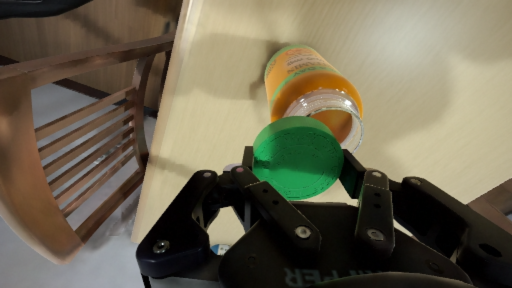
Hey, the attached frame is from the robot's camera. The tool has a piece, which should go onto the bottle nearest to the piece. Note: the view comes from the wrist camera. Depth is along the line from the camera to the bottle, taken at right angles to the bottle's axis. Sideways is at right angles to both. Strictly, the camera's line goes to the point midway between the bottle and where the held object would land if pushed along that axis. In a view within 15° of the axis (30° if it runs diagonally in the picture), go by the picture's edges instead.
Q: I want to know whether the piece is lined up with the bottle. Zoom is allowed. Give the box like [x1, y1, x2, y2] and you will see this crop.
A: [210, 50, 420, 260]
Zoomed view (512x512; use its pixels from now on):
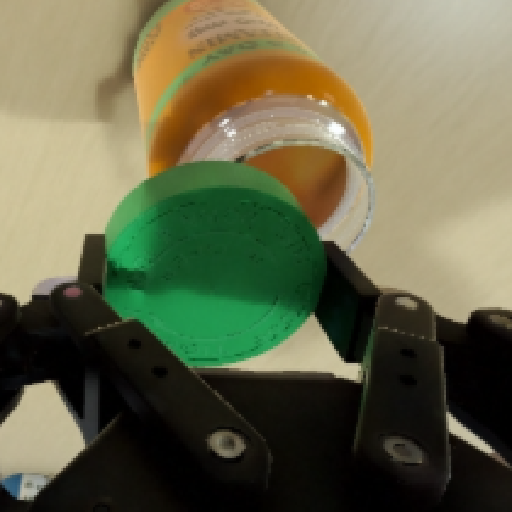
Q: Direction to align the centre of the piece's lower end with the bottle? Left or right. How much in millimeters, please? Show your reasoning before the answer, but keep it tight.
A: Leading end at (203, 255), bottle at (283, 221)
Gap along the axis ≈ 7.6 mm
Pushed straight on, it lands at (199, 242)
Its miss has a component of 85.4 px left
Scale that way ≈ 2.94 px/mm
Offset = 85.4 / 2.94 = 29.0 mm
=> Right, 29.0 mm
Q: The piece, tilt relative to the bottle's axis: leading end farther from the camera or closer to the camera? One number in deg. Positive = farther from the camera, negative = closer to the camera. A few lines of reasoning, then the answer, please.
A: Leading end at (203, 255)
10 mm back along its center line: (207, 273)
If it were straight, that would be at (208, 274)
The difference has a component of 1.8 px closer to the camera
At about 2.33 px/mm, that's 1.8 / 2.33 = 0.8 mm
Its rear end leans asin(0.8 / 10) = 5° that way, so its leading end points farther from the camera
=> 5
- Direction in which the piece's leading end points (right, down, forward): [0.00, -0.52, 0.86]
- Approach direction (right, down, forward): [-0.01, -0.58, 0.81]
